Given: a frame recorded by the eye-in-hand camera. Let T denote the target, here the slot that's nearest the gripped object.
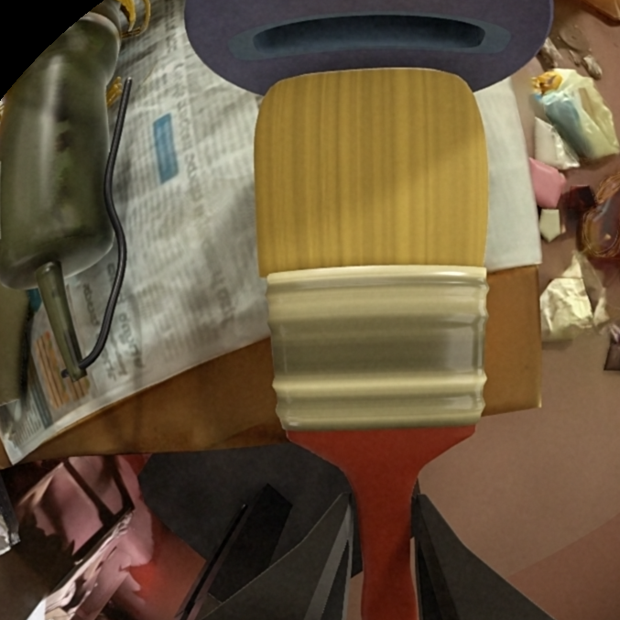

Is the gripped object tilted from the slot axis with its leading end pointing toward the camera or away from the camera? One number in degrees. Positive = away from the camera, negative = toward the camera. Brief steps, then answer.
If it were straight, the gripped object would be seen about 51° from end-on
It's seen about 52° from end-on
Its tail end leans 52 - 51 = 1° away from the camera, so its leading end points toward the camera
So: -1
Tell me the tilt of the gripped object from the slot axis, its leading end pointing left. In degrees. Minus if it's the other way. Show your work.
Leading end at [368, 69]
50 mm back along its center line: [369, 229]
If it were straight, that would be at [367, 229]
The difference has a component of 1.4 px right
At about 4.09 px/mm, that's 1.4 / 4.09 = 0.3 mm
Its tail end leans asin(0.3 / 50) = 0° that way
So: 0
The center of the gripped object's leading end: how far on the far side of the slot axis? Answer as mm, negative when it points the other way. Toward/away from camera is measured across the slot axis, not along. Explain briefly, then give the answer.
Leading end at [368, 69], slot at [367, 31]
Gap along the axis ≈ 8.3 mm
Pushed straight in, it lands at [368, 50]
Its miss has a component of 18.9 px away from the camera
Scale that way ≈ 2.12 px/mm
Offset = 18.9 / 2.12 = 8.9 mm
So: 8.9
